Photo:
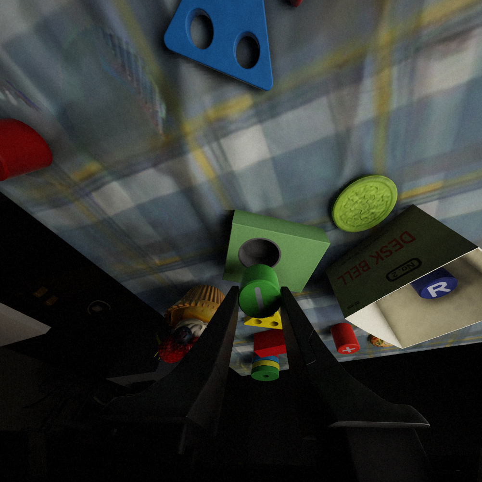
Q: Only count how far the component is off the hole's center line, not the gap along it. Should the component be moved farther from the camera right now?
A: No
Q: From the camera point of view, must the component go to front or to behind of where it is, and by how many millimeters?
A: To front, 11.9 mm
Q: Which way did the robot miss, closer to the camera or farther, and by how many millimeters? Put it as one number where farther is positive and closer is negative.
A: +11.9 mm
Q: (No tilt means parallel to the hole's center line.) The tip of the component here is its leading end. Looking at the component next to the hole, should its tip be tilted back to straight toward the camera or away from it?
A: Its tip should be tilted back toward the camera.
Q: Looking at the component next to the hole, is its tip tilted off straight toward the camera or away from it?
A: Its tip is tilted off away from the camera.
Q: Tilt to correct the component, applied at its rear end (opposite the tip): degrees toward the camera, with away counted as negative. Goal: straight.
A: -21.7°
